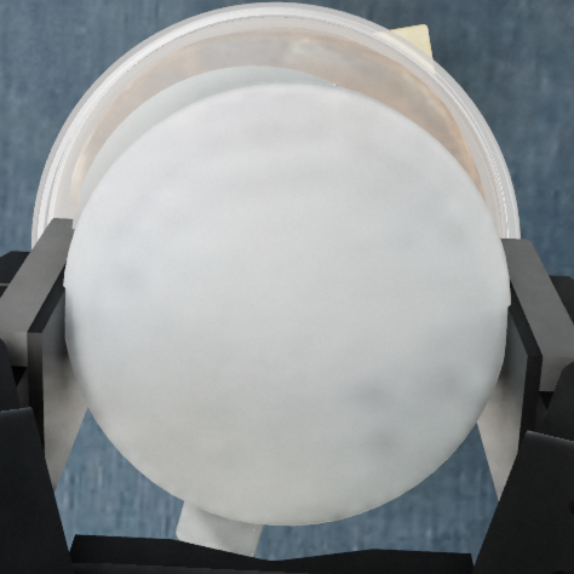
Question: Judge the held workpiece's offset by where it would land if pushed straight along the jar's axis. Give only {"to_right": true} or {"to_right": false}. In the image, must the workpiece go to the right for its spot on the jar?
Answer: {"to_right": false}
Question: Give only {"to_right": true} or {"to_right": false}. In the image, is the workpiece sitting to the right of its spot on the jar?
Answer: {"to_right": true}
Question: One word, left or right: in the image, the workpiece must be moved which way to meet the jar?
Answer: left
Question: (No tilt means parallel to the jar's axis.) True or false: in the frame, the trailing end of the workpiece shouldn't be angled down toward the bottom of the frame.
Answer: True
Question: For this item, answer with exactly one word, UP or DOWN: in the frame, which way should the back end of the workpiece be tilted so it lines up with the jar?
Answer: UP
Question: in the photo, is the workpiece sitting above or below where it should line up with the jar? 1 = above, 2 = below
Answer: 2
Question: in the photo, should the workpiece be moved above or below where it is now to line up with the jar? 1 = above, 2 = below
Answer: 1
